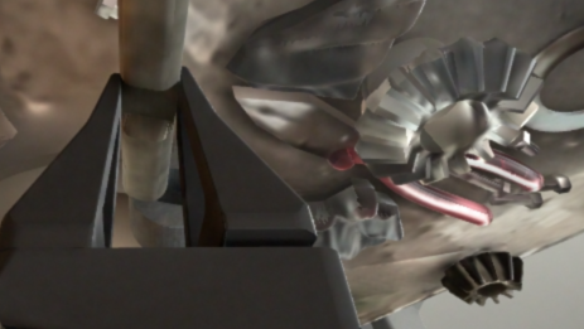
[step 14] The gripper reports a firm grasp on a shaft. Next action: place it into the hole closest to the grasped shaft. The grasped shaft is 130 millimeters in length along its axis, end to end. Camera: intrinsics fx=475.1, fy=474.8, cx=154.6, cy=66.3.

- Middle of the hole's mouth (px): (174, 187)
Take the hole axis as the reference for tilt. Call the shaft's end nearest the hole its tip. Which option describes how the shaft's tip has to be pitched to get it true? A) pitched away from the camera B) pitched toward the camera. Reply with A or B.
B
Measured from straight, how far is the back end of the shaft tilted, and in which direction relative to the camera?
12°, toward the camera
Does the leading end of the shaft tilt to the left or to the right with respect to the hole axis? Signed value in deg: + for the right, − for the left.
-1
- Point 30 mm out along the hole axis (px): (177, 144)
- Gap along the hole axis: 12.8 mm
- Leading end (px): (145, 183)
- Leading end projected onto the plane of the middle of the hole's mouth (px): (144, 200)
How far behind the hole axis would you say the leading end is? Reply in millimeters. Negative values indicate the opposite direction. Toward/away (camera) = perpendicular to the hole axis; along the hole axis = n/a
-8.6
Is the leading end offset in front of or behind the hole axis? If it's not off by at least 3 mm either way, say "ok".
In front
